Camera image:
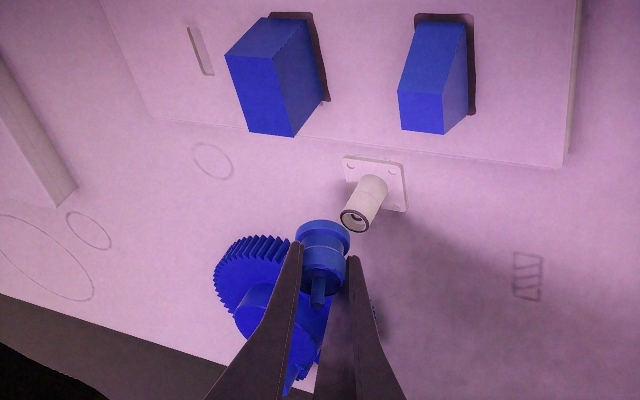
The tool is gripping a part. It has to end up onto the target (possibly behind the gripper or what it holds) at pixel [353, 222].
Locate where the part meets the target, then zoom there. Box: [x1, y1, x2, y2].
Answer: [220, 180, 370, 330]
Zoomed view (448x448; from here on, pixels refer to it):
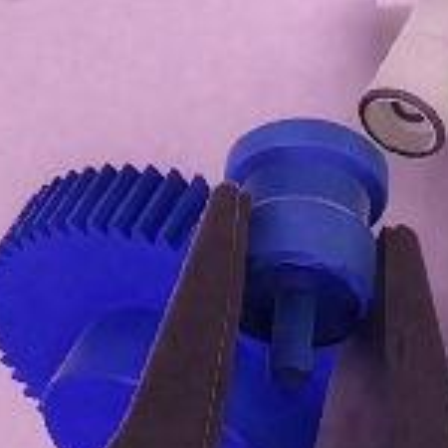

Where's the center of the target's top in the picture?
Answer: [399, 126]

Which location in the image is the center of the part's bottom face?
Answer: [307, 168]

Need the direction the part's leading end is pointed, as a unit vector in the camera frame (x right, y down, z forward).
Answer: [0.07, -0.72, 0.69]

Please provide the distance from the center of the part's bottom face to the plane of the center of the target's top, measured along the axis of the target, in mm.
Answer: 5 mm

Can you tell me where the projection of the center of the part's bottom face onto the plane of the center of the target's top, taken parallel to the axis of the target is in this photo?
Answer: [331, 127]

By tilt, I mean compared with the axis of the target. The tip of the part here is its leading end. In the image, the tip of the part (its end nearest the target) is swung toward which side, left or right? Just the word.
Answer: left

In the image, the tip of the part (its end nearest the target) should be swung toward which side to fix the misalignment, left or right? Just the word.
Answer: right

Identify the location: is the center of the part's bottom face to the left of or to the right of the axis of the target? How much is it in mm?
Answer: left, 5 mm

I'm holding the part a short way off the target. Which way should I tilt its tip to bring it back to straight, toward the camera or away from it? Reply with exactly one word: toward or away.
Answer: toward

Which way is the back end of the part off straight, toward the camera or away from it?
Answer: Toward the camera, by 7°.

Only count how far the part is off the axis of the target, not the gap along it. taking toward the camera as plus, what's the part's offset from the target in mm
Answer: -5 mm

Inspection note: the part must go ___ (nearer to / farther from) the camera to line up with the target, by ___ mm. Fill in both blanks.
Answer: Nearer to, 5 mm
